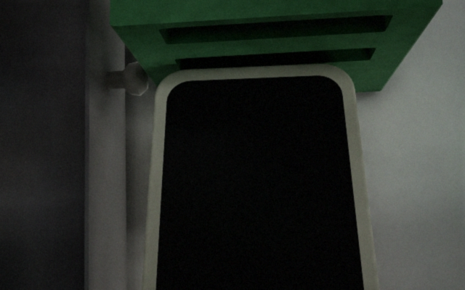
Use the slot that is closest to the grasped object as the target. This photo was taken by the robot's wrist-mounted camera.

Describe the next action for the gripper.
Tilt the grasped object's tail end 16 degrees away from the camera, pivoting on its leading end. Shift the grasped object 8 mm right and 1 mm toward the camera. Then guide it straight in.
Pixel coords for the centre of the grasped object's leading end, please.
[253, 74]
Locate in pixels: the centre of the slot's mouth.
[274, 59]
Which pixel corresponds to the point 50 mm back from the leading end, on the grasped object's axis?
[256, 191]
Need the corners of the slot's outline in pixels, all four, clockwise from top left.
[174, 58], [376, 47], [369, 60], [180, 70]
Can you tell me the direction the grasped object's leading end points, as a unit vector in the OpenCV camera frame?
[0.00, -0.90, 0.45]
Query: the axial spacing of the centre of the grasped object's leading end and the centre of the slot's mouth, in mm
5 mm
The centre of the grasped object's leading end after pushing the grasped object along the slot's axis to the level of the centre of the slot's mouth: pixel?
[252, 61]
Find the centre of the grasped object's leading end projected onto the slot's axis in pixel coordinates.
[274, 72]
